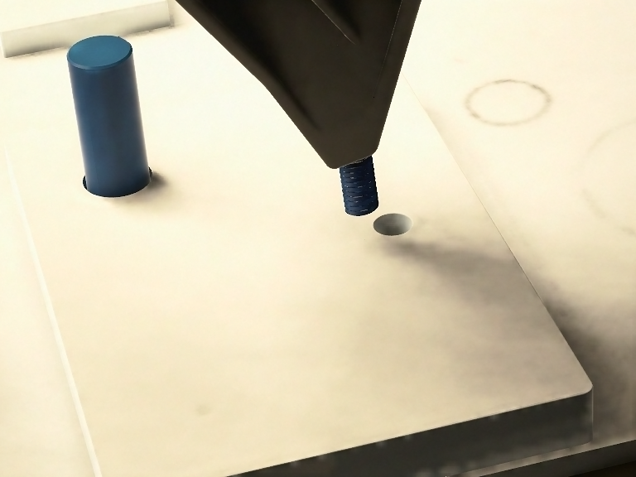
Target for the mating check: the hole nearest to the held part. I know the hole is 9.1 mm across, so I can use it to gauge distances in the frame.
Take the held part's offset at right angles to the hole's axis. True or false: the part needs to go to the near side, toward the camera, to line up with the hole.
False
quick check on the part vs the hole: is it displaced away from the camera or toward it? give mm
toward the camera, 5.1 mm
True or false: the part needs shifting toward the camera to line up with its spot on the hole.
False
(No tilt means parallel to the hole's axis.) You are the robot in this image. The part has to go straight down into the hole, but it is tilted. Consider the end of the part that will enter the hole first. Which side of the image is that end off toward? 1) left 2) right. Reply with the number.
2
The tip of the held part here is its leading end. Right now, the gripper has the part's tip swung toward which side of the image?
Right
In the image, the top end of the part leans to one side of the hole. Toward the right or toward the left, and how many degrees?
Toward the left, 3°
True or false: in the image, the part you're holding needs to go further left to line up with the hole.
False
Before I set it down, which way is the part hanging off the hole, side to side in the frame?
Left
